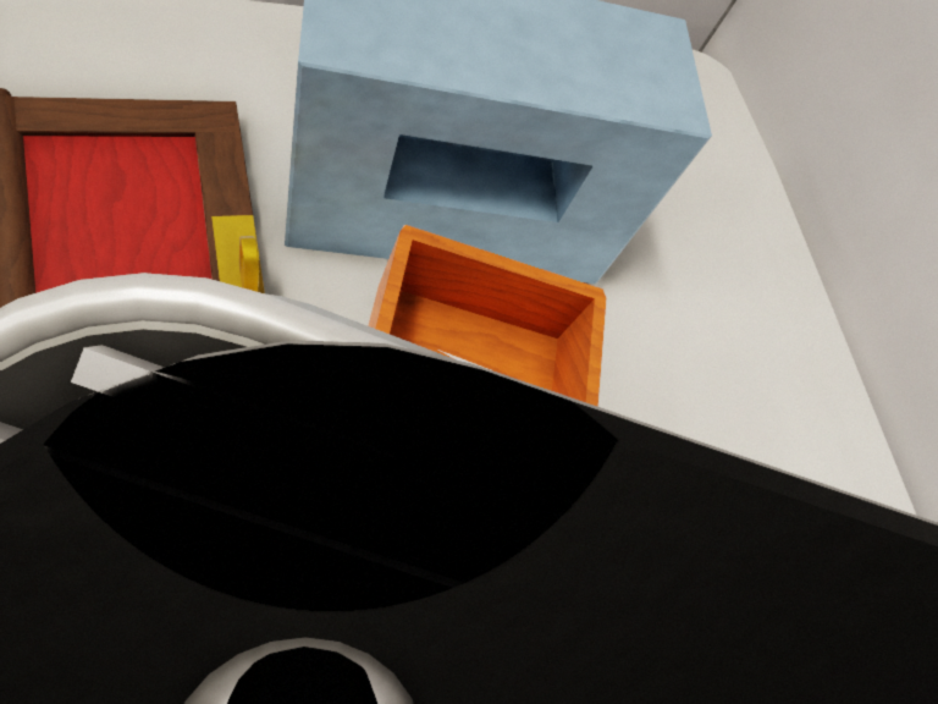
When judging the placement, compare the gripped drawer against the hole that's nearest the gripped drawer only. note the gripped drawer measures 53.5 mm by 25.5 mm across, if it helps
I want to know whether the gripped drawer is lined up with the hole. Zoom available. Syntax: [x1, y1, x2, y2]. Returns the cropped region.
[270, 20, 760, 510]
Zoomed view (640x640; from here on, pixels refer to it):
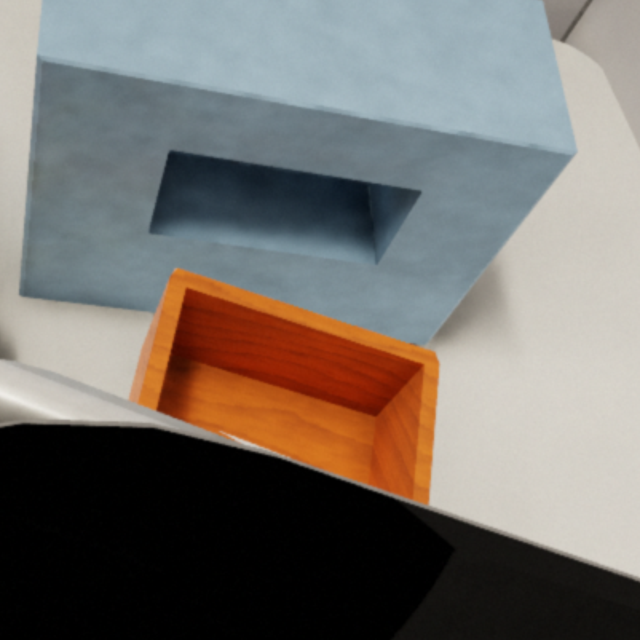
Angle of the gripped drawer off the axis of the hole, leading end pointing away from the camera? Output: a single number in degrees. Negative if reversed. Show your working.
Leading end at (288, 342)
20 mm back along its center line: (273, 429)
If it were straight, that would be at (293, 433)
The difference has a component of 2.8 px closer to the camera
At about 2.39 px/mm, that's 2.8 / 2.39 = 1.2 mm
Its rear end leans asin(1.2 / 20) = 3° that way, so its leading end points farther from the camera
Final answer: 3
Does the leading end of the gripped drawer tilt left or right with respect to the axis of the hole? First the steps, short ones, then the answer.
Leading end at (288, 342)
20 mm back along its center line: (273, 429)
If it were straight, that would be at (293, 433)
The difference has a component of 19.4 px left
At about 5.34 px/mm, that's 19.4 / 5.34 = 3.6 mm
Its rear end leans asin(3.6 / 20) = 10° that way, so its leading end points right
Final answer: right
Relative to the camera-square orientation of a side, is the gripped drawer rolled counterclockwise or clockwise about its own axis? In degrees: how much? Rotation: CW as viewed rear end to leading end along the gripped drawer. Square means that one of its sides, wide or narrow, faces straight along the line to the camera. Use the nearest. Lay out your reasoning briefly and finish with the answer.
Across its leading end, its midline runs from (160, 301) to (410, 381)
Square to the camera, that would run from (157, 320) to (420, 364)
So it's rolled about 14° clockwise
Final answer: 14 deg clockwise
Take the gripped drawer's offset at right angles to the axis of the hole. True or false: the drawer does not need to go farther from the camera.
False
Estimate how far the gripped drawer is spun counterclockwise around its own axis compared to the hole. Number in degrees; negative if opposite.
-3
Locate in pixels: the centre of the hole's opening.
(282, 212)
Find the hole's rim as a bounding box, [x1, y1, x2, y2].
[147, 150, 422, 265]
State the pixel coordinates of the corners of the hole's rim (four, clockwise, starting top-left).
(169, 150), (422, 190), (377, 265), (147, 233)
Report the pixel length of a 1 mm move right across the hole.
4.6
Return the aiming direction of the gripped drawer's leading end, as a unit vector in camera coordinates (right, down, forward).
[0.15, -0.86, 0.48]
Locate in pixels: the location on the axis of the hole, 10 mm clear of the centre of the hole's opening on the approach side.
(284, 249)
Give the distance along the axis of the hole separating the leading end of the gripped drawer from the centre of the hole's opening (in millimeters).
37.3
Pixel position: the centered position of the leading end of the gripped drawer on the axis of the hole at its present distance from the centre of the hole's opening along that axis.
(289, 358)
